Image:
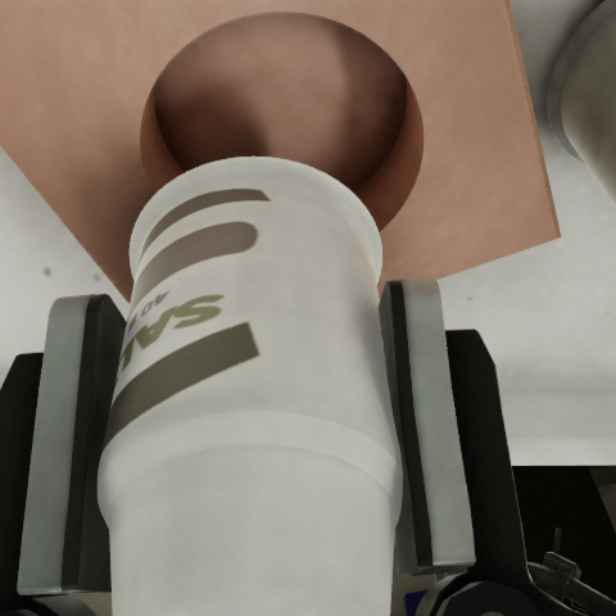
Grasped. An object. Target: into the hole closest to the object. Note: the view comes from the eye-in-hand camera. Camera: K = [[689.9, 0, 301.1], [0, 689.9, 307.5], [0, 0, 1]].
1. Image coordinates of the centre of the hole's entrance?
[283, 156]
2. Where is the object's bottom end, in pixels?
[257, 259]
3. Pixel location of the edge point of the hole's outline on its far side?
[282, 267]
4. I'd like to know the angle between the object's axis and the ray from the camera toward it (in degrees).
39
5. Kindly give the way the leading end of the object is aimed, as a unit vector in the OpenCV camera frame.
[-0.04, -0.69, 0.72]
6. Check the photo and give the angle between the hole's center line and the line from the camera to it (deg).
29
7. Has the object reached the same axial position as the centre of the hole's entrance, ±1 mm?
No
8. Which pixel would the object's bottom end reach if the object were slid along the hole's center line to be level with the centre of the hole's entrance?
[257, 231]
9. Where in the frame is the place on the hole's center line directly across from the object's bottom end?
[284, 182]
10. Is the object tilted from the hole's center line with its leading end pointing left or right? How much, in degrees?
0 deg
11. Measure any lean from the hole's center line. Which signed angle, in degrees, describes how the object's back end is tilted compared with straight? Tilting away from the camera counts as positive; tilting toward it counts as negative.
+2°
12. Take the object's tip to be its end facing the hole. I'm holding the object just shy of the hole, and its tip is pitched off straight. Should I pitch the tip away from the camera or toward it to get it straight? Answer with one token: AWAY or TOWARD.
AWAY
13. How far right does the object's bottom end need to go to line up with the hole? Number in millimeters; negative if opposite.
+4.7
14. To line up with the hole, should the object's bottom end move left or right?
Right
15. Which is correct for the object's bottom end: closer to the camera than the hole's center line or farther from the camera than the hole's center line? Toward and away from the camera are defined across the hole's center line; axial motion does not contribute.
Farther
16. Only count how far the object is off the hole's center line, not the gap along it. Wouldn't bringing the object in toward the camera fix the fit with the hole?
Yes
